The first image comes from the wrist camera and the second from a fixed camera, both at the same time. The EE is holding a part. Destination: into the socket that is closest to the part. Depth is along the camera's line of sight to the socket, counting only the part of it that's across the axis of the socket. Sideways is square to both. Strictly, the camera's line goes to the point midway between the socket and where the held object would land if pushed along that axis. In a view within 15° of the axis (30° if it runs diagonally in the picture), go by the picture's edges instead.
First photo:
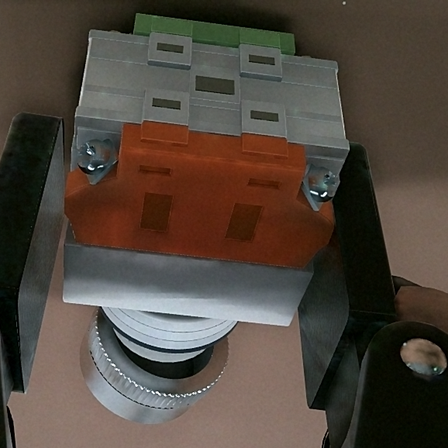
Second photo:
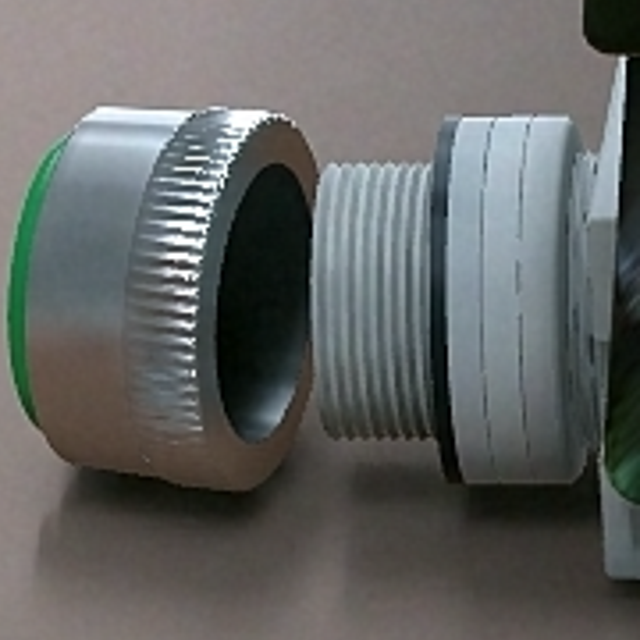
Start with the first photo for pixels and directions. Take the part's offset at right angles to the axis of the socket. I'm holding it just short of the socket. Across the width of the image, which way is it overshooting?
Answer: To the left.
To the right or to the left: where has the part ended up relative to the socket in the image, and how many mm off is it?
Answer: To the left, 1.7 mm
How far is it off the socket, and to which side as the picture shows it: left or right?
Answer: 1.7 mm to the left
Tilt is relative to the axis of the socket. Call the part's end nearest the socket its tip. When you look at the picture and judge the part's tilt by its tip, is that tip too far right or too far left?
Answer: The tip is too far right.
